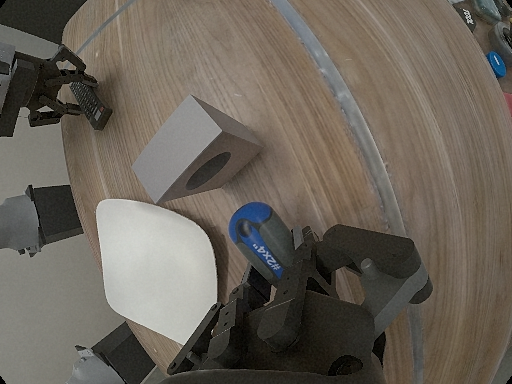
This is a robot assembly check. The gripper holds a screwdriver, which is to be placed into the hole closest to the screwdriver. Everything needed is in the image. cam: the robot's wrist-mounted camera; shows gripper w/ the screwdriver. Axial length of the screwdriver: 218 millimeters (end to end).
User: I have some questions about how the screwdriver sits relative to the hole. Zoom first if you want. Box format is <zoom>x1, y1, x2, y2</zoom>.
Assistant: <zoom>160, 130, 330, 300</zoom>
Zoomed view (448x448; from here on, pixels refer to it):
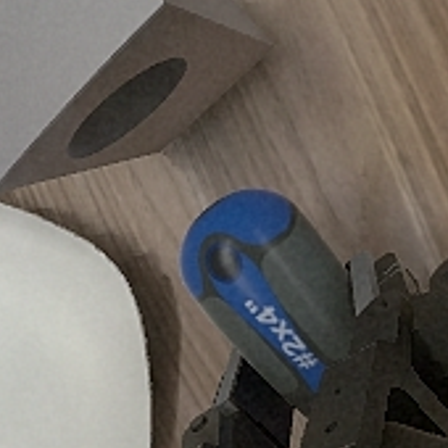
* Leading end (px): (209, 206)
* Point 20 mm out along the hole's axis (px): (171, 163)
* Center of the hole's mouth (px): (127, 109)
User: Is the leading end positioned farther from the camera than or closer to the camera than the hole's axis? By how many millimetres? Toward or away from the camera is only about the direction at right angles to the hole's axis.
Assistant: Unclear from this view: somewhere between 10.0 mm closer and 2.0 mm farther. A closer look or another angle would help.
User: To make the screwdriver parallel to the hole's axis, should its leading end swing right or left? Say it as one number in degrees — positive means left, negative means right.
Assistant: +1.4
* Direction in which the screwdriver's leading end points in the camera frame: [-0.62, -0.77, 0.11]
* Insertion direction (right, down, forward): [-0.64, -0.76, 0.07]
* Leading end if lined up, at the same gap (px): (208, 208)
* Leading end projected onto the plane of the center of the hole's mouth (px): (127, 106)
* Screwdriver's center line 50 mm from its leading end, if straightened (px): (326, 344)
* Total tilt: 2.3 degrees
